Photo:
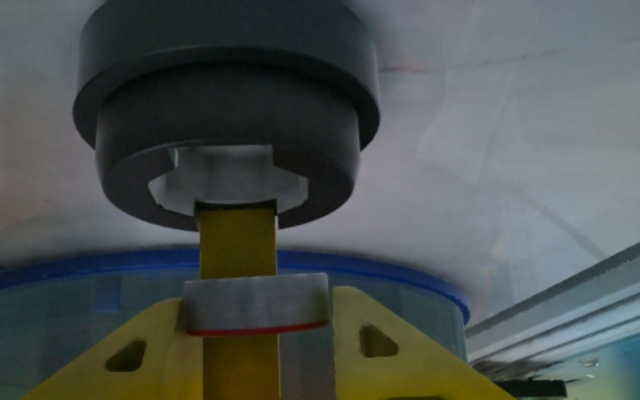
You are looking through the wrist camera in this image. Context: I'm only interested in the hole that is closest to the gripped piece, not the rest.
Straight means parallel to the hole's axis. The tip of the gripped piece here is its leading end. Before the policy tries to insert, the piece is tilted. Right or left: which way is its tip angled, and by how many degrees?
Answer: Left, 3 degrees

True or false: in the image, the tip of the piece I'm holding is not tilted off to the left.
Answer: False

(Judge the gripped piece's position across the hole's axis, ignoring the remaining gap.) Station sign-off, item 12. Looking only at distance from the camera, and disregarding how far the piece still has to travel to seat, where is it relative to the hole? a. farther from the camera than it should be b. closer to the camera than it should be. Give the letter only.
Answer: b

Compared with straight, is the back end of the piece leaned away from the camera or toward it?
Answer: Away from the camera
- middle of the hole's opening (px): [229, 189]
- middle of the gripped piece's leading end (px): [255, 276]
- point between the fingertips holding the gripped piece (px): [259, 297]
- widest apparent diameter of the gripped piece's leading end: 144 px
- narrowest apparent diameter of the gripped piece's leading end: 2 px
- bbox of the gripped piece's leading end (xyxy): [183, 272, 326, 281]
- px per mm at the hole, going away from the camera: 2.3
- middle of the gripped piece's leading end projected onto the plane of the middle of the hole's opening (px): [254, 183]
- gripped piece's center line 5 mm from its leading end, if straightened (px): [256, 308]
